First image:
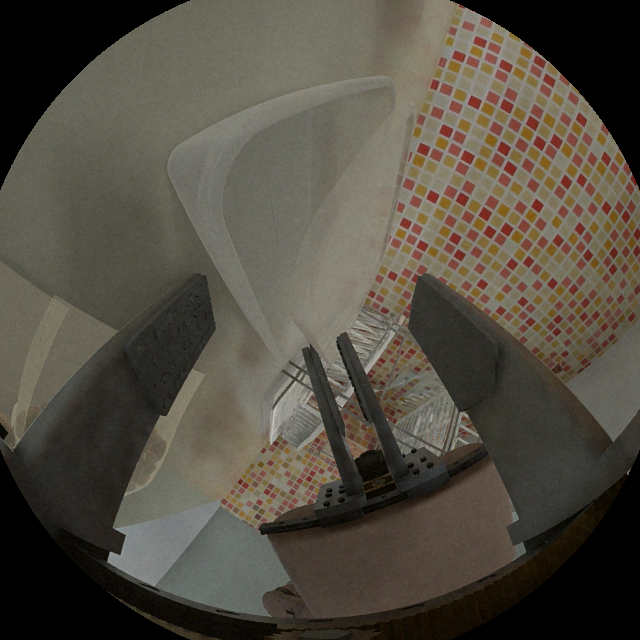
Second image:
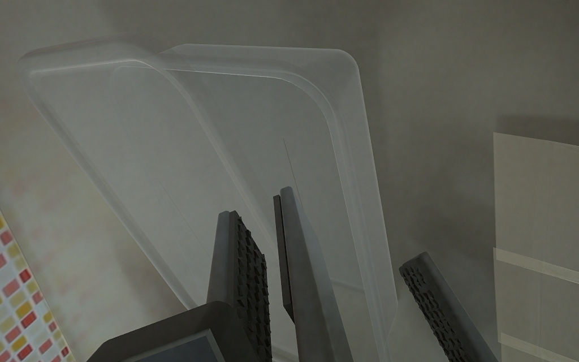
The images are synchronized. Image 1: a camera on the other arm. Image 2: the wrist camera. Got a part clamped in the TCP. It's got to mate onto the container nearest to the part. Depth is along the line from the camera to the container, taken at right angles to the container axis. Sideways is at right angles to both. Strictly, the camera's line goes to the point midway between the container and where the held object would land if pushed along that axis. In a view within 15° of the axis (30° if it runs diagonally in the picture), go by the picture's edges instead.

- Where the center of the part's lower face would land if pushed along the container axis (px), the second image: [217, 204]
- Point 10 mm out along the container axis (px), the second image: [237, 251]
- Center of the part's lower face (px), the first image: [362, 262]
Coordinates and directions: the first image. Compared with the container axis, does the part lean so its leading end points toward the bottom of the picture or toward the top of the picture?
Down
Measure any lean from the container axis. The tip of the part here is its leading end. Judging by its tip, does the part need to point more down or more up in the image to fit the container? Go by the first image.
up
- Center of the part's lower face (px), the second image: [194, 227]
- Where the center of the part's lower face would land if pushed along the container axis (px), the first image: [339, 250]
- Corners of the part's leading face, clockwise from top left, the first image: [411, 89], [379, 258], [328, 365], [267, 288]
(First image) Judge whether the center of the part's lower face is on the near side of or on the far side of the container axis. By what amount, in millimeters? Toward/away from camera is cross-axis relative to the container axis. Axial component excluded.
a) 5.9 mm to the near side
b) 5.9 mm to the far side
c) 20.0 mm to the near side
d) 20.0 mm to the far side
d
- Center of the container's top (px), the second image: [250, 236]
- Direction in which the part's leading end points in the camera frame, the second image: [0.58, -0.63, 0.52]
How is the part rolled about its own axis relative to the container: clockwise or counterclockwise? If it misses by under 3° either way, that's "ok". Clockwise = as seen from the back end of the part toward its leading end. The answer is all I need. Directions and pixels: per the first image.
Counterclockwise
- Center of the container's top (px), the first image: [330, 248]
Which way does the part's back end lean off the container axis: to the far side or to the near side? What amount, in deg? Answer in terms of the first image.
1° to the near side
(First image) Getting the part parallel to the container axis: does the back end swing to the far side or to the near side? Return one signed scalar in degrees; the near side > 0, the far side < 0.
-1
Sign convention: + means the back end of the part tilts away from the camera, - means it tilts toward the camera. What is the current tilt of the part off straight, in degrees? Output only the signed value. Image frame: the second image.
+6
